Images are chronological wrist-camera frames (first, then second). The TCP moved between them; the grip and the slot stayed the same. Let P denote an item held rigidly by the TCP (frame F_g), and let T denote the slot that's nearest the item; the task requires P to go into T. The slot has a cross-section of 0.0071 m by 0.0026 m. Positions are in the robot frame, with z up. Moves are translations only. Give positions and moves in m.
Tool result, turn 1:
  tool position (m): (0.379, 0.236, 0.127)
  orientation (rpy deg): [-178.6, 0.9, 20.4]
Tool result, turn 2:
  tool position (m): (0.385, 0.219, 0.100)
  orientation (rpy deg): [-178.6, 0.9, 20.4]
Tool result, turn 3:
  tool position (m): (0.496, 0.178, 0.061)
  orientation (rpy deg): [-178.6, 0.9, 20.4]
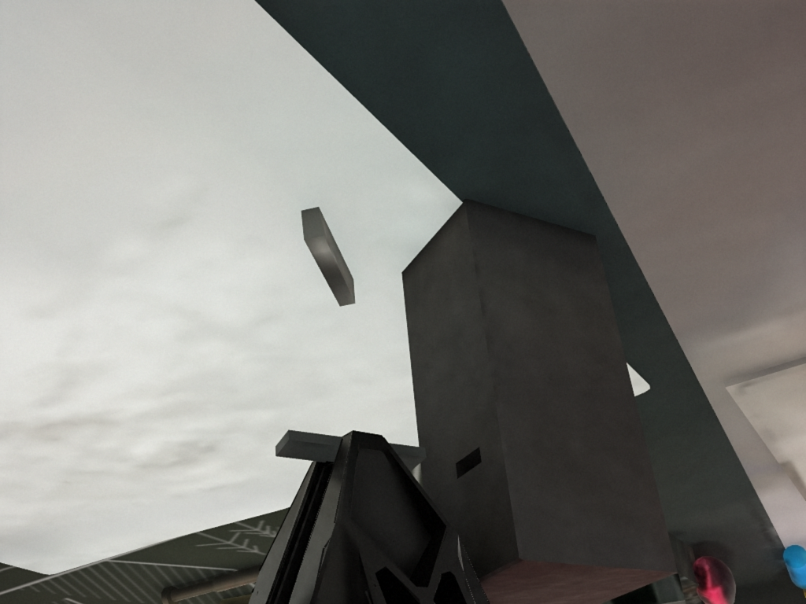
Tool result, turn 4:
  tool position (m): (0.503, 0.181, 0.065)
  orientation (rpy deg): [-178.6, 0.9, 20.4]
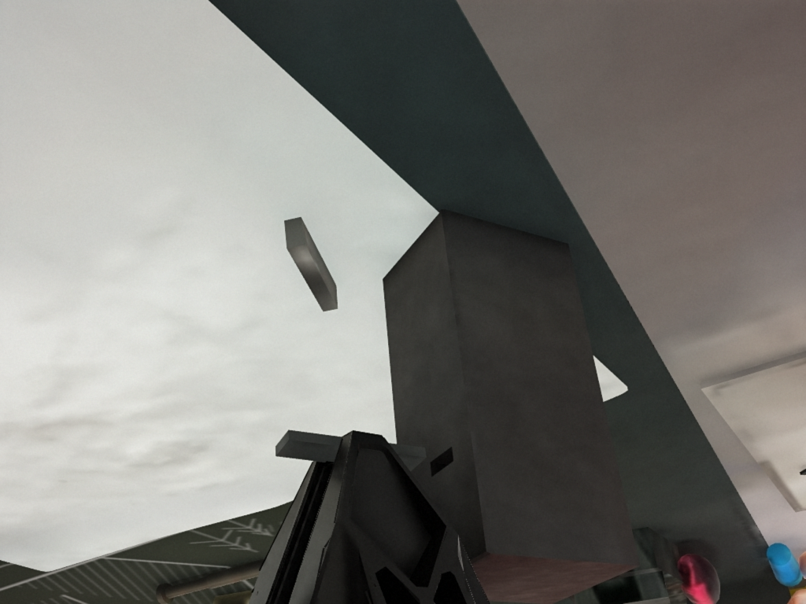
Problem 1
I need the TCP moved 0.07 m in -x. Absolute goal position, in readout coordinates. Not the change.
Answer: (0.433, 0.181, 0.065)
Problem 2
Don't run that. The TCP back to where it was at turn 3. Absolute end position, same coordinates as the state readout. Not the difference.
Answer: (0.496, 0.178, 0.061)
